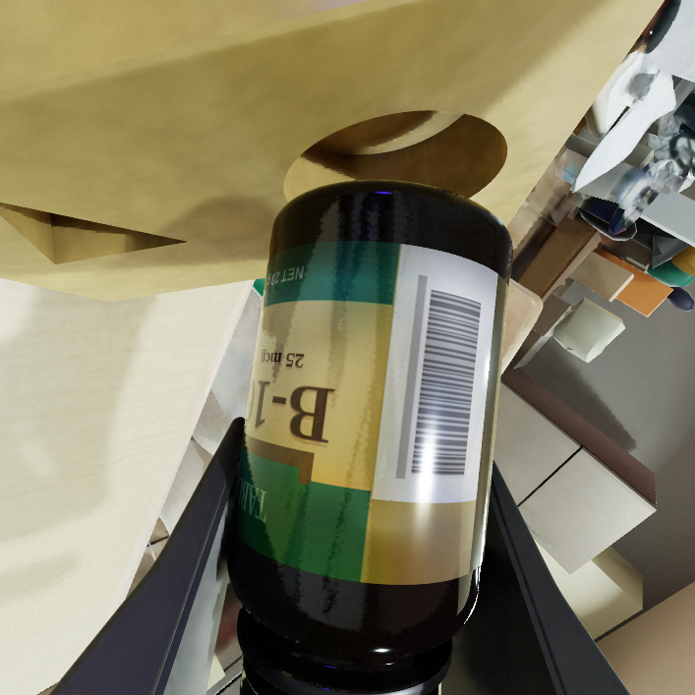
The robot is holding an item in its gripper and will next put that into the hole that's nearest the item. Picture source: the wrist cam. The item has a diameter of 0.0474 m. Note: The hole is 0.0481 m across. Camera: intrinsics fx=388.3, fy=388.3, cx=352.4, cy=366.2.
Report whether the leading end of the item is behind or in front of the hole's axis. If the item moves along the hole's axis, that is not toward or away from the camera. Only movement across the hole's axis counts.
in front
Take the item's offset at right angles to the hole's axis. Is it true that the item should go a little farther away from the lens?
Yes
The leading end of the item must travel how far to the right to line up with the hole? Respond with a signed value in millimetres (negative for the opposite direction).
2
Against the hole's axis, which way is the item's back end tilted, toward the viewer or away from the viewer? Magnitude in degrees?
toward, 5°
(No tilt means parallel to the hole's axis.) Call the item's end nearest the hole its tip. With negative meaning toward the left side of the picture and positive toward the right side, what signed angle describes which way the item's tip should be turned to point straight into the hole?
-13°
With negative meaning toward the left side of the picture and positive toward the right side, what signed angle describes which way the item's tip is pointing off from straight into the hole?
+13°
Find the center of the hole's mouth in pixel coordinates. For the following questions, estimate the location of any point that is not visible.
(392, 184)
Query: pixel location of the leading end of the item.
(390, 236)
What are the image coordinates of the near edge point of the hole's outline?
(385, 115)
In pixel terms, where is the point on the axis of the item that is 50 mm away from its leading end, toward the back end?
(361, 482)
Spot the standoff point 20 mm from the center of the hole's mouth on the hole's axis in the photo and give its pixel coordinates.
(402, 273)
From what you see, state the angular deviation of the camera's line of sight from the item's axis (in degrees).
67°
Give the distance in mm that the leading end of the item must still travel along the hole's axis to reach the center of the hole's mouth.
14 mm
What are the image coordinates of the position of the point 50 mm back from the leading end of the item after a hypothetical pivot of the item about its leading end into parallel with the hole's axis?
(419, 479)
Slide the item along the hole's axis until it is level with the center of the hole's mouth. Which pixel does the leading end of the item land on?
(383, 170)
